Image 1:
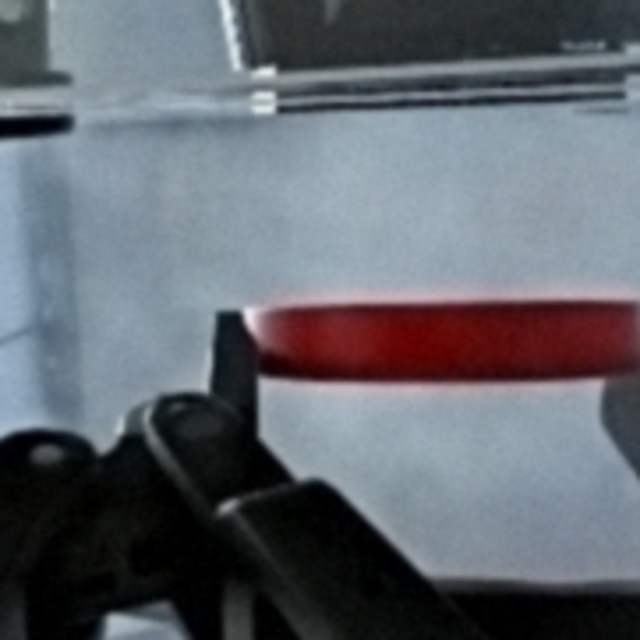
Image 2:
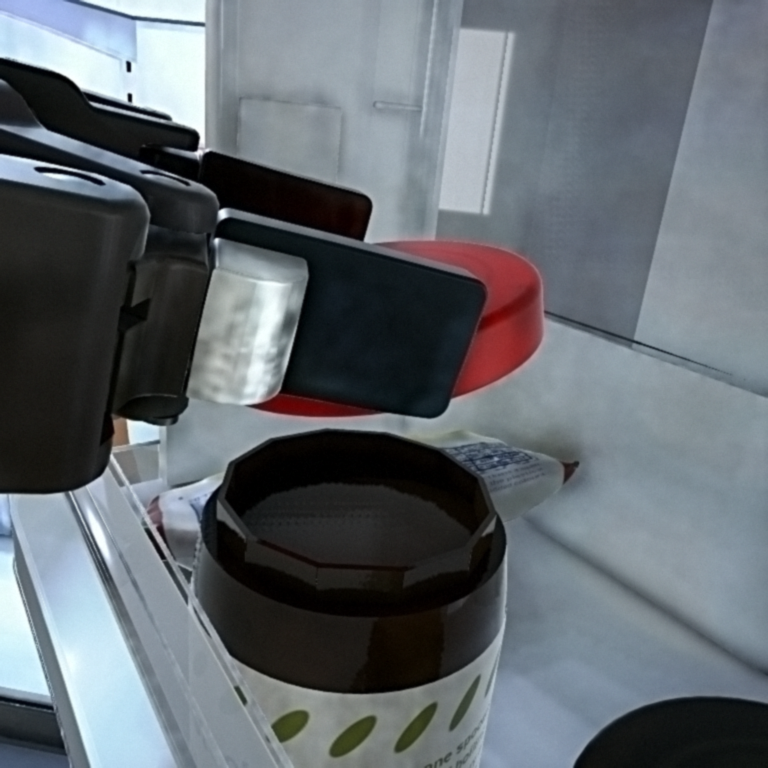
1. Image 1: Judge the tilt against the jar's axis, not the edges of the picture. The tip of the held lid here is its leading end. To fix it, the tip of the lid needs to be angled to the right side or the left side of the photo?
It needs to be angled to the right side.
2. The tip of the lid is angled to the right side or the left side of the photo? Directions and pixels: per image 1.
It is angled to the left side.
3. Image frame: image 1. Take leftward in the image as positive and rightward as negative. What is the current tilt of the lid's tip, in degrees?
2°
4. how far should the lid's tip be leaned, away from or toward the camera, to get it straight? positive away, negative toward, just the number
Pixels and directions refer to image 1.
-13°
